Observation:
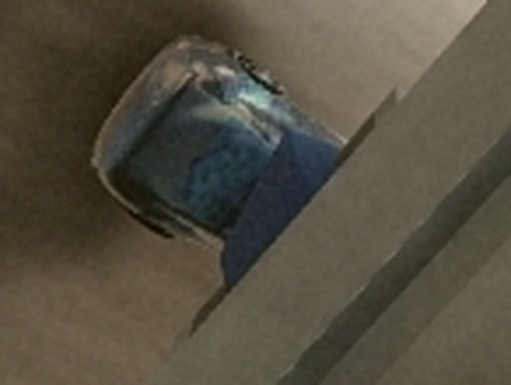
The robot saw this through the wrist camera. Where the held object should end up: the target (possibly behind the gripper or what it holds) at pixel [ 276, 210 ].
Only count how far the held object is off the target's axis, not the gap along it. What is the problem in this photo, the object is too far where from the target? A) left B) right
B
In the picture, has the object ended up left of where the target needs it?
No
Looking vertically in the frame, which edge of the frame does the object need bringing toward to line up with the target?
The bottom edge
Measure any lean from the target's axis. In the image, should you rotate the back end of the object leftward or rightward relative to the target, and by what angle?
Rightward, 7°
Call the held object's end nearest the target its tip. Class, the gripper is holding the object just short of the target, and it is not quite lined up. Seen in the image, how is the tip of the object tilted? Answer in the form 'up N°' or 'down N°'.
up 5°
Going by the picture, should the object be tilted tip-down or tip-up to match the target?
tip-down
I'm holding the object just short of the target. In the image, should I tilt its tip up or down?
Down
